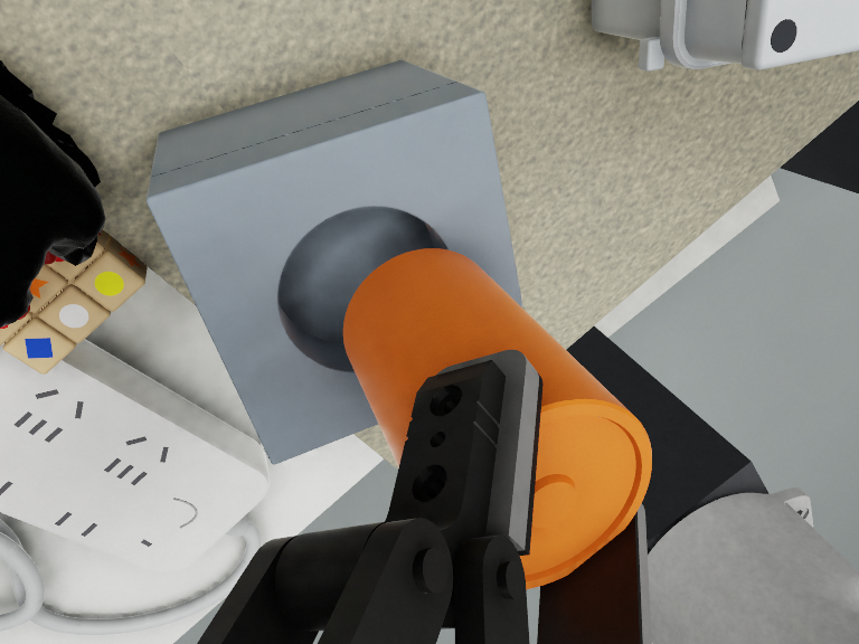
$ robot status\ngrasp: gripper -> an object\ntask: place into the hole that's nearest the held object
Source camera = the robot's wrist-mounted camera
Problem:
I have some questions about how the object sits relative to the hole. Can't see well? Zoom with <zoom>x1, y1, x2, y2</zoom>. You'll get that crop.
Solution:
<zoom>150, 110, 650, 610</zoom>
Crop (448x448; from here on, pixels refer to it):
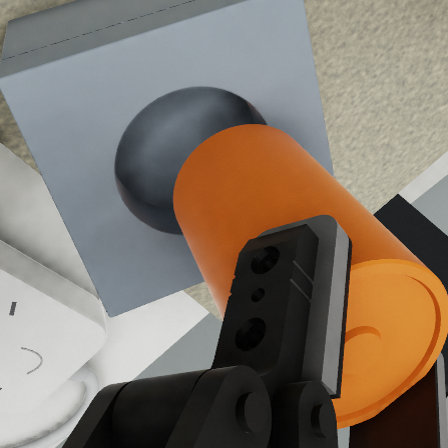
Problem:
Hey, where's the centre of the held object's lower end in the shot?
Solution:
(243, 190)
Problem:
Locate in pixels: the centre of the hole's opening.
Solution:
(197, 165)
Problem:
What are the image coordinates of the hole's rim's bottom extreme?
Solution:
(200, 234)
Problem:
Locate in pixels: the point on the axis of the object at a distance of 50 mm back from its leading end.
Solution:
(302, 274)
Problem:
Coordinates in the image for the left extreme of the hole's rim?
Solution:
(114, 176)
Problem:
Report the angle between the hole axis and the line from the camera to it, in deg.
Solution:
28°
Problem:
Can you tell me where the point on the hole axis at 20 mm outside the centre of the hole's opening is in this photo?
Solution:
(213, 192)
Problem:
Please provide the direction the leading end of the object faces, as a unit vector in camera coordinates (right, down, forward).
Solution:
[-0.33, -0.45, 0.83]
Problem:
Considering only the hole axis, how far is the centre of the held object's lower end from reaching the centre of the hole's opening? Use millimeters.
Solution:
3 mm
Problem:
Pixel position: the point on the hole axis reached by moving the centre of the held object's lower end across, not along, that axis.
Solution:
(199, 168)
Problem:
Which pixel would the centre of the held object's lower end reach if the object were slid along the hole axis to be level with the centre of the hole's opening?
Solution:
(241, 187)
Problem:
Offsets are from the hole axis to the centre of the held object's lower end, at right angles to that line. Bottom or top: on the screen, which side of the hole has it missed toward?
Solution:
bottom
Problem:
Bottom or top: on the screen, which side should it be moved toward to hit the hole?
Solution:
top
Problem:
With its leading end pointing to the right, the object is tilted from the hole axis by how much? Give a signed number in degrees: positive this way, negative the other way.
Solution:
-1
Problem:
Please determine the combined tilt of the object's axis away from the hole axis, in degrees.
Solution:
1°
